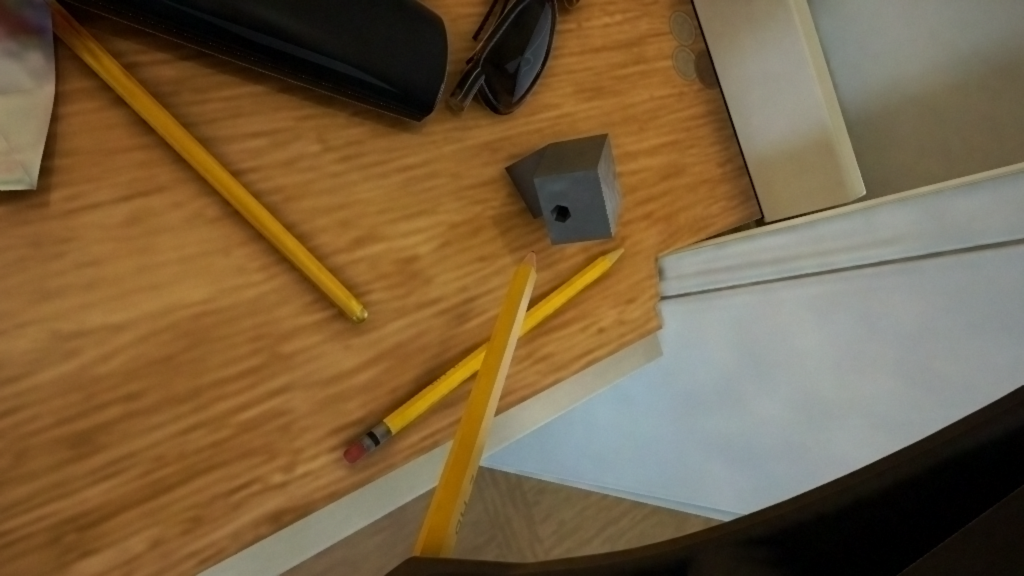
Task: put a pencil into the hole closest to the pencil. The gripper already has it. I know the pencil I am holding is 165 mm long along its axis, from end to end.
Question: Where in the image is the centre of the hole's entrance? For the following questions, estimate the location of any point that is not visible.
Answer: [560, 213]
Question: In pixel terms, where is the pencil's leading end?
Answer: [532, 251]
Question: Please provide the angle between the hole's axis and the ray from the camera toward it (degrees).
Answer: 30
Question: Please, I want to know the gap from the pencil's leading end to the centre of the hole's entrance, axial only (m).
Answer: 0.0370
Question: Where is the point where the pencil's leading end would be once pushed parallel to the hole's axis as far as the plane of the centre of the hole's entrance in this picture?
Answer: [552, 204]
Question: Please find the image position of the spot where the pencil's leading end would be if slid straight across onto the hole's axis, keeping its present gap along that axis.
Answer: [542, 262]
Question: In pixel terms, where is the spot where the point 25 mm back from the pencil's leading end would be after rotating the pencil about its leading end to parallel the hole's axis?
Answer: [516, 291]
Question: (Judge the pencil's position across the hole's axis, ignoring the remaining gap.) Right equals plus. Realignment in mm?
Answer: 4.5 mm
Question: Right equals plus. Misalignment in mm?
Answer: -4.5 mm
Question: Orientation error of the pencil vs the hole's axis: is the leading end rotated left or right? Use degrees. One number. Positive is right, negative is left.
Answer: -2
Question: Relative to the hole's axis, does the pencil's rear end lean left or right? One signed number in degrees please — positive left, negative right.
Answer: -2
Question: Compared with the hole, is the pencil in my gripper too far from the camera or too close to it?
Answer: It's too close to the camera.
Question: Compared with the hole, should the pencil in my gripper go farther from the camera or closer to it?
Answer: It should go farther from the camera.
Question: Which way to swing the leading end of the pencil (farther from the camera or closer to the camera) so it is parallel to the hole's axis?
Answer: closer
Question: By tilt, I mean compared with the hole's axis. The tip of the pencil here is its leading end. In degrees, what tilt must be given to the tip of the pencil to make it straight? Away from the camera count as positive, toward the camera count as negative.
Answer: -2°
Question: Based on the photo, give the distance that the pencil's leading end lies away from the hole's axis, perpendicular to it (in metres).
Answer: 0.0052
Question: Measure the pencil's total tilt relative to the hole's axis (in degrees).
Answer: 3
